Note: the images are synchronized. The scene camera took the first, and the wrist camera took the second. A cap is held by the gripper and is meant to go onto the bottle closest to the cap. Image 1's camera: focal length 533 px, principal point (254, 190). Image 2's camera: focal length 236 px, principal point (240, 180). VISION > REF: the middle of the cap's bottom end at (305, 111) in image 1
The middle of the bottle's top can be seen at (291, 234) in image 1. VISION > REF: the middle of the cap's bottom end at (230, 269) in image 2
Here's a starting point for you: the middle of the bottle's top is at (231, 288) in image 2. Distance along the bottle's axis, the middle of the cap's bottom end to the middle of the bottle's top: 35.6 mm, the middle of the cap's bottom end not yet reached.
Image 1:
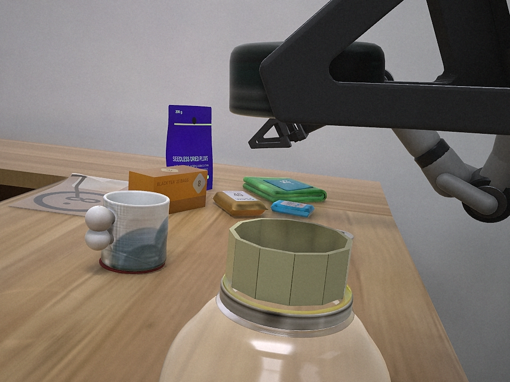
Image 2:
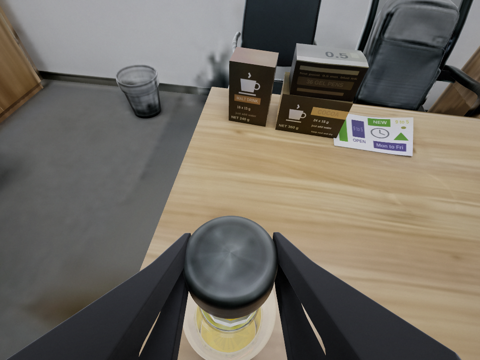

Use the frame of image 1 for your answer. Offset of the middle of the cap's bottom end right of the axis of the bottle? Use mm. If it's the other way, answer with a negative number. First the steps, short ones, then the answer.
Leading end at (305, 111), bottle at (291, 234)
Gap along the axis ≈ 35.6 mm
Pushed straight on, it lands at (291, 235)
Its miss has a component of 0.6 px right
Scale that way ≈ 3.46 px/mm
Offset = 0.6 / 3.46 = 0.2 mm
Answer: 0.2
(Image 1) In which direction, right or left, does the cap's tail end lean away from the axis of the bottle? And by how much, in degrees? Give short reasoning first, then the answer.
Leading end at (305, 111)
10 mm back along its center line: (306, 74)
If it were straight, that would be at (309, 74)
The difference has a component of 3.3 px left
At about 3.7 px/mm, that's 3.3 / 3.7 = 0.9 mm
Its tail end leans asin(0.9 / 10) = 5° that way, so its leading end points right
Answer: Left, 5°
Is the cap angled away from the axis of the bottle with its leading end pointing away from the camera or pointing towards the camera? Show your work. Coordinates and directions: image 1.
If it were straight, the cap would be seen about 87° from end-on
It's seen about 85° from end-on
Its tail end leans 87 - 85 = 2° towards the camera, so its leading end points away from the camera
Answer: Away
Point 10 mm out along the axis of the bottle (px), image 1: (294, 201)
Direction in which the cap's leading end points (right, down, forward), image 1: [0.00, 0.97, 0.23]
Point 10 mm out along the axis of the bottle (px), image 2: (231, 284)
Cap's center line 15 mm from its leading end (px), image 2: (230, 255)
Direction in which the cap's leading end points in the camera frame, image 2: [-0.02, 0.69, 0.73]
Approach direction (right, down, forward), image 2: [-0.05, 0.62, 0.79]
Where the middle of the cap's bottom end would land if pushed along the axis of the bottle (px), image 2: (229, 288)
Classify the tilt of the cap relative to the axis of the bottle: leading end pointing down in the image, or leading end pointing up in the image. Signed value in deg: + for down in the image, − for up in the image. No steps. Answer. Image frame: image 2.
5
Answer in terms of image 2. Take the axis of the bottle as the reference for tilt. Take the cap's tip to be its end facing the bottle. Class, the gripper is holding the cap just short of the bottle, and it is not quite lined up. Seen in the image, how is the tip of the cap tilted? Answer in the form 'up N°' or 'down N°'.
down 5°
